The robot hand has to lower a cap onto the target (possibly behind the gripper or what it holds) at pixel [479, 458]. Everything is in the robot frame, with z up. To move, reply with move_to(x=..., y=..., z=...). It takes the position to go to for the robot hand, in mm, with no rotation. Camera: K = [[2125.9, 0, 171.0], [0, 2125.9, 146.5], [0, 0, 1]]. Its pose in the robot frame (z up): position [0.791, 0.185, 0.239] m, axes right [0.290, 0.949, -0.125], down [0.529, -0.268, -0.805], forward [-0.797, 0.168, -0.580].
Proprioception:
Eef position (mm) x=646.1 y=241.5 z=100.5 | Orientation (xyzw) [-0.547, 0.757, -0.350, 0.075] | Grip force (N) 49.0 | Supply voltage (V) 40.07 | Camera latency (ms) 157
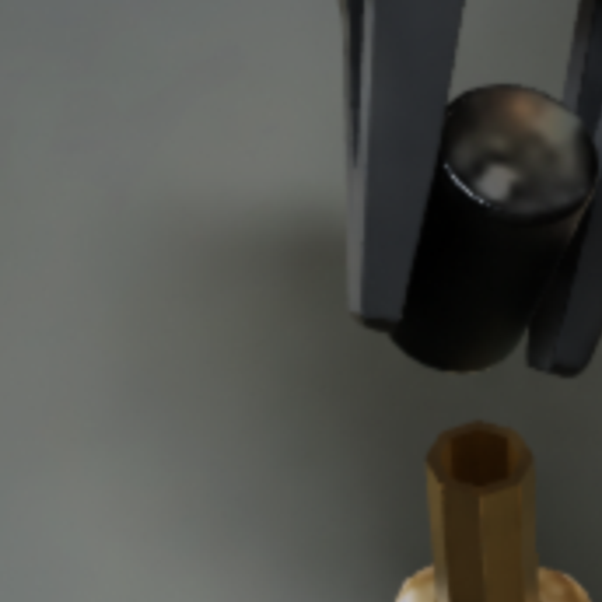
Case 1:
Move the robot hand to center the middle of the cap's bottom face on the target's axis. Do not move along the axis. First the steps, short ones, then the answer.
Now at x=646.1 y=241.5 z=100.5
Move by x=-2.9 y=3.5 z=0.0
x: 646.1 - 2.9 = 643.2
y: 241.5 + 3.5 = 245.0
z: 100.5 + 0.0 = 100.5
Answer: move_to(x=643.2, y=245.0, z=100.5)
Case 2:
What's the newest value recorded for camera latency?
157 ms
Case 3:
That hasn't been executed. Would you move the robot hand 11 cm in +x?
move_to(x=756.1, y=241.5, z=100.5)
